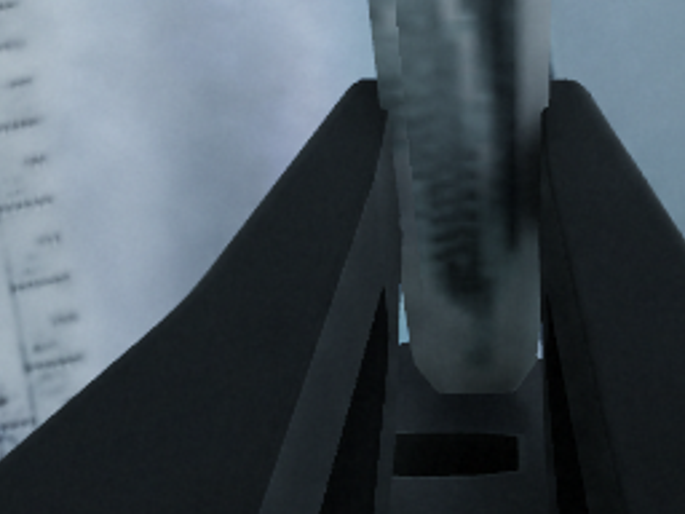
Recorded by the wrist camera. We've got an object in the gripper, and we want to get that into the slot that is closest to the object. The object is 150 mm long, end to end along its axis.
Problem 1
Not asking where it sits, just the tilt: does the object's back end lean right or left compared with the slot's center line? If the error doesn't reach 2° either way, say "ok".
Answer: ok
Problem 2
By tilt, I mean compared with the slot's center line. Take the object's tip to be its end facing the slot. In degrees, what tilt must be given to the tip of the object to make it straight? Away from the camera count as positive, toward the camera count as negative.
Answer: -20.2°
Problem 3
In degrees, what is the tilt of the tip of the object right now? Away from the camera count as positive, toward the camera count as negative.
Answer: +20.2°
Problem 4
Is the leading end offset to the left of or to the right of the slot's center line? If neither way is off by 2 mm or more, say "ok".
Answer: right
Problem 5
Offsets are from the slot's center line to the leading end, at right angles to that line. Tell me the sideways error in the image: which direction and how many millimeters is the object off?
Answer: Right, 3 mm
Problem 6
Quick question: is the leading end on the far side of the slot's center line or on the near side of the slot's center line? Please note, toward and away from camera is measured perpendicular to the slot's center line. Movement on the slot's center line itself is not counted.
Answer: far side
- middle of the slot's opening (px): (446, 453)
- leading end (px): (475, 375)
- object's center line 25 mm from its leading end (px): (471, 229)
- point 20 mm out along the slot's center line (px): (434, 274)
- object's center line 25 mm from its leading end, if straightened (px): (463, 146)
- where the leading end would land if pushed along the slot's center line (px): (477, 407)
